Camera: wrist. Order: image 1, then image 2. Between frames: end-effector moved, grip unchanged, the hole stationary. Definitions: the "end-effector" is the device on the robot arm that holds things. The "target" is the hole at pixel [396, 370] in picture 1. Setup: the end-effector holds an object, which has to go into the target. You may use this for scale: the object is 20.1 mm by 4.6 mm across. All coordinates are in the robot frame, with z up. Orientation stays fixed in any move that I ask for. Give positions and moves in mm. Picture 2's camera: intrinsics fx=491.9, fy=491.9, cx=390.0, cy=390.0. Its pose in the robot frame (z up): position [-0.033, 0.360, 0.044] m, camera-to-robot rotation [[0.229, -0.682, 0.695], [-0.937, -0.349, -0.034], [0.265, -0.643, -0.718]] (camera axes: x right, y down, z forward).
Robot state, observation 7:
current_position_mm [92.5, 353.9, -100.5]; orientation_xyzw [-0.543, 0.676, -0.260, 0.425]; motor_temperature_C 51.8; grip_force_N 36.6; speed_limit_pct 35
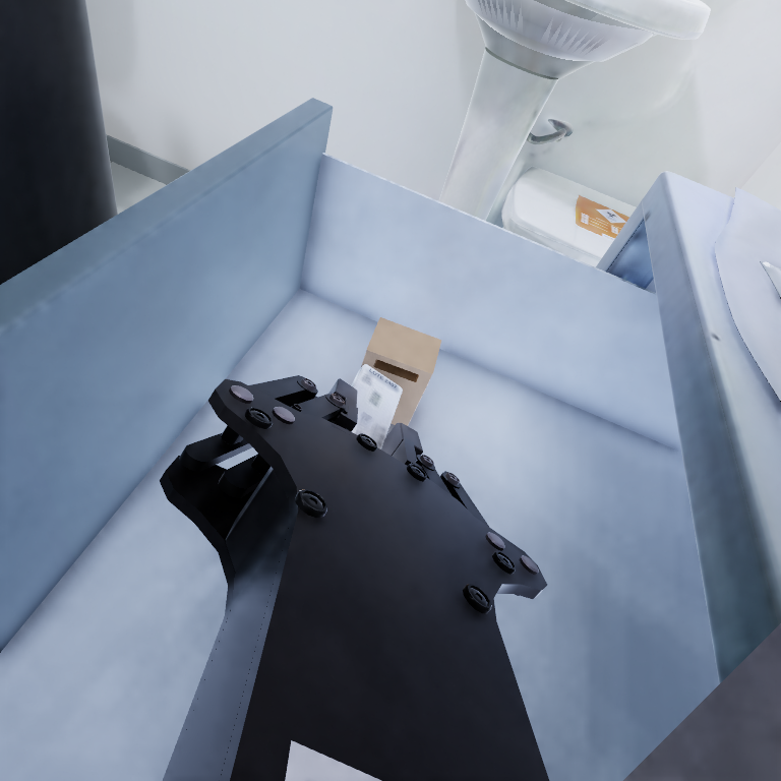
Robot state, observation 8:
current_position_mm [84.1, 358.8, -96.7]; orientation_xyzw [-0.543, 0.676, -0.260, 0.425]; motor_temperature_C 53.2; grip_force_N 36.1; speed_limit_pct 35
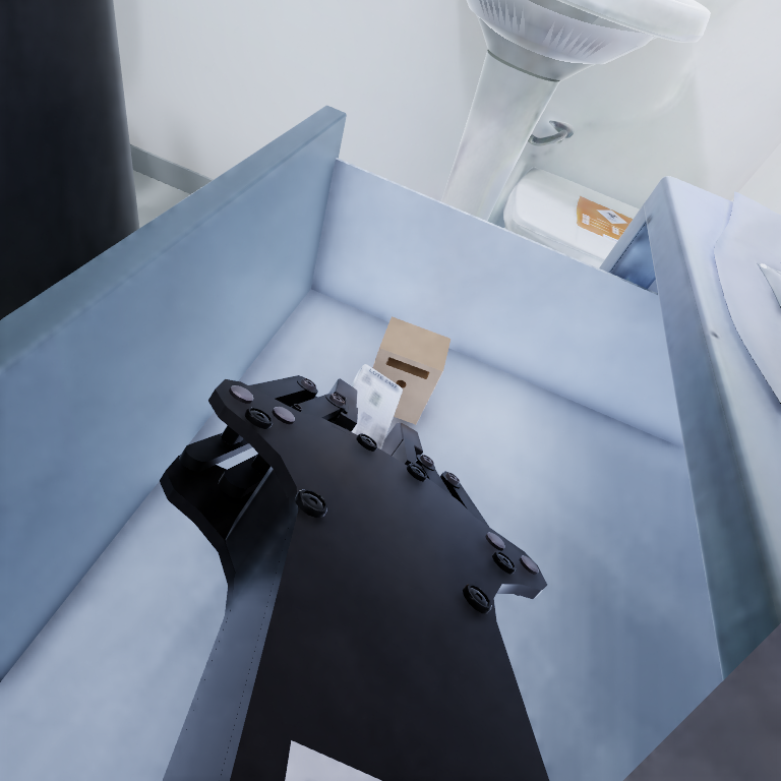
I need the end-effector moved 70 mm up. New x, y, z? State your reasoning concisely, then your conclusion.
Now at [84.1, 358.8, -96.7]
Move by [0.0, 0.0, 70.0]
x: 84.1 + 0.0 = 84.1
y: 358.8 + 0.0 = 358.8
z: -96.7 + 70.0 = -26.7
=> [84.1, 358.8, -26.7]

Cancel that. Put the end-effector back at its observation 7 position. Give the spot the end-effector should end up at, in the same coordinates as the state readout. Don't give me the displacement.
[92.5, 353.9, -100.5]

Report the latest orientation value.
[-0.543, 0.676, -0.260, 0.425]
